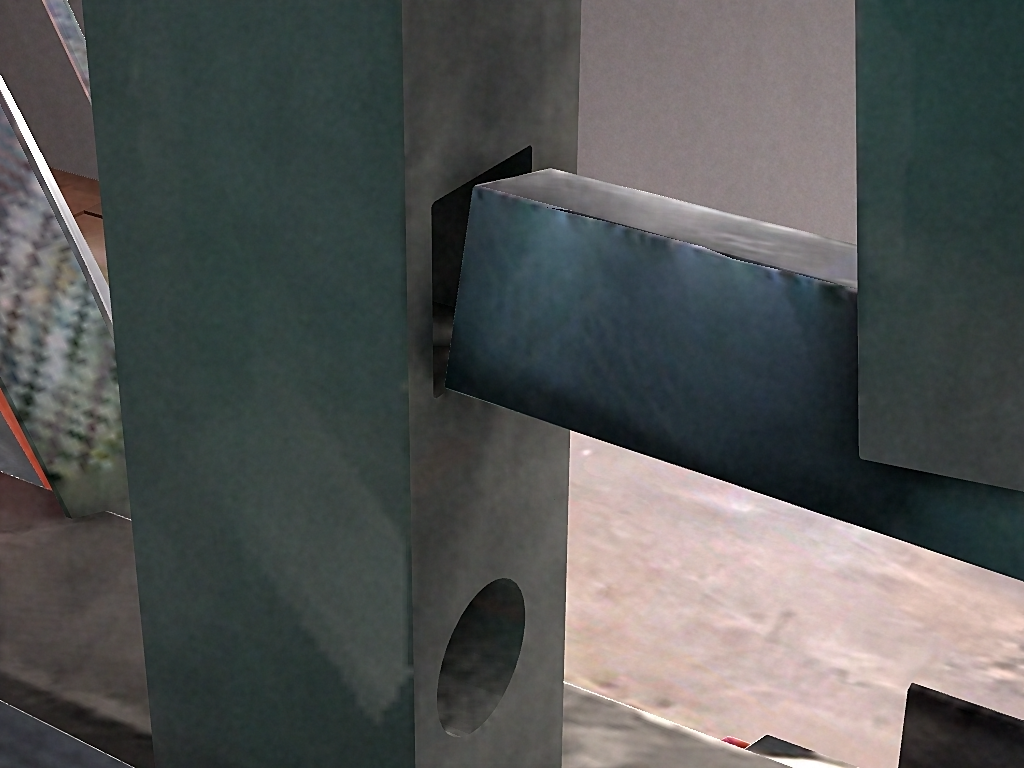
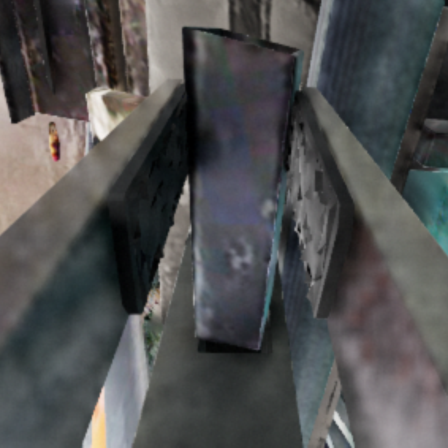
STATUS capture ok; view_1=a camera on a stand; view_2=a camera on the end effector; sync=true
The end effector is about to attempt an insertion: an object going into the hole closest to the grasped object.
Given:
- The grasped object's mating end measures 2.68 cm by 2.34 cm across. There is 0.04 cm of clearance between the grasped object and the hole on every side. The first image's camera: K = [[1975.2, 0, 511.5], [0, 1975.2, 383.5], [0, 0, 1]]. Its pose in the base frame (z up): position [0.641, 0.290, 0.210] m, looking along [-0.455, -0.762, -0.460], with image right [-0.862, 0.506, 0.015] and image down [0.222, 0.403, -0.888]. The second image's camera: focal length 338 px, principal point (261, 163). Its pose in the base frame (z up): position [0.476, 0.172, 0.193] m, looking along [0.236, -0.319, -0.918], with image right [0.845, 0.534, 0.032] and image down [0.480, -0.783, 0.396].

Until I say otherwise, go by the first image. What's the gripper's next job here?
Turn the object 13° counterclockwise, as seen from its rear end. Then slide it straight in.
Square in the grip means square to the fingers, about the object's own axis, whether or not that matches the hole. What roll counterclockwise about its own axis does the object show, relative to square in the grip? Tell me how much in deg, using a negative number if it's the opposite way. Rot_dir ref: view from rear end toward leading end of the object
-13
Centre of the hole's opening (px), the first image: (483, 270)
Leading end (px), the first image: (495, 275)
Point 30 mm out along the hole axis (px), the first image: (688, 325)
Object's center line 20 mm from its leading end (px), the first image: (630, 314)
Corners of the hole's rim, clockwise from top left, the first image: (431, 203), (532, 143), (529, 330), (433, 400)
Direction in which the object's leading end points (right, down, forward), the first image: [-0.85, -0.27, 0.44]
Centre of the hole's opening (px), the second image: (236, 317)
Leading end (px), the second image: (237, 313)
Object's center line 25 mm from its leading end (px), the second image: (240, 255)
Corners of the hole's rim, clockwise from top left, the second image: (206, 288), (267, 290), (272, 353), (197, 352)
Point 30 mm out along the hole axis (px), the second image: (240, 249)
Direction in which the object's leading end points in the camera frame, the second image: [-0.07, 0.93, 0.37]
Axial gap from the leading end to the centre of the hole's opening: 1.9 mm
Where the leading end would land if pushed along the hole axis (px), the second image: (236, 317)
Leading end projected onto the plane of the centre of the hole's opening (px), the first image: (482, 271)
